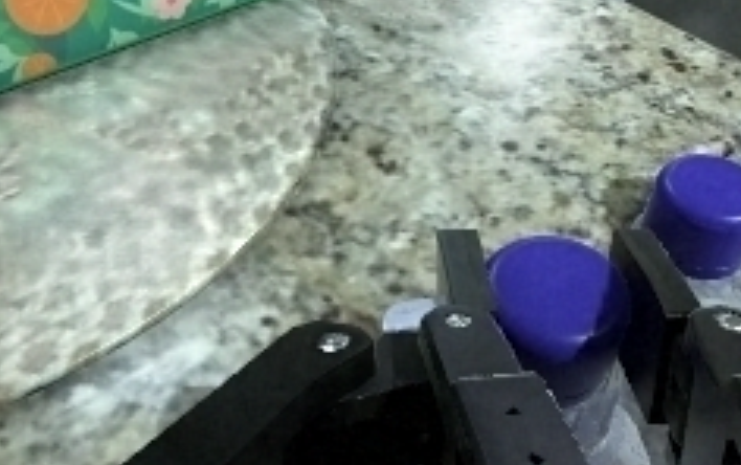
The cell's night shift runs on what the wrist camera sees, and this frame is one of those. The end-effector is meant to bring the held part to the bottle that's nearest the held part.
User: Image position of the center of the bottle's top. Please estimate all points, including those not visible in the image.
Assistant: x=569, y=361
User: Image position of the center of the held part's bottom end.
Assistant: x=538, y=349
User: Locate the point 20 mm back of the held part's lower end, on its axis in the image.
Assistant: x=556, y=286
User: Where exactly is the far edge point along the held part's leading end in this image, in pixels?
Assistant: x=554, y=297
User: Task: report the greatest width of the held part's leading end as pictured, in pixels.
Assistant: 146 px
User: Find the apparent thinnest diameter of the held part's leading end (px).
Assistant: 115 px
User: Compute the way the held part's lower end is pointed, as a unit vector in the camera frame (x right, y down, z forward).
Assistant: [-0.05, 0.64, 0.77]
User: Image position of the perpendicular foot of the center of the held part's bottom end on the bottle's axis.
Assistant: x=573, y=347
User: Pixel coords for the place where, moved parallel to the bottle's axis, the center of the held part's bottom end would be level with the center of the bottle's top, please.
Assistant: x=534, y=363
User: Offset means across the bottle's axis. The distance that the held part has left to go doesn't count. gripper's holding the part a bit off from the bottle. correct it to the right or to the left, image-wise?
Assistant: to the right
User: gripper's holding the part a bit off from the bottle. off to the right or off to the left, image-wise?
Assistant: to the left
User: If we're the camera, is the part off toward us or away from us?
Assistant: toward us
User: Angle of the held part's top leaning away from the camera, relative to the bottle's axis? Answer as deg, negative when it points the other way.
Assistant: -3
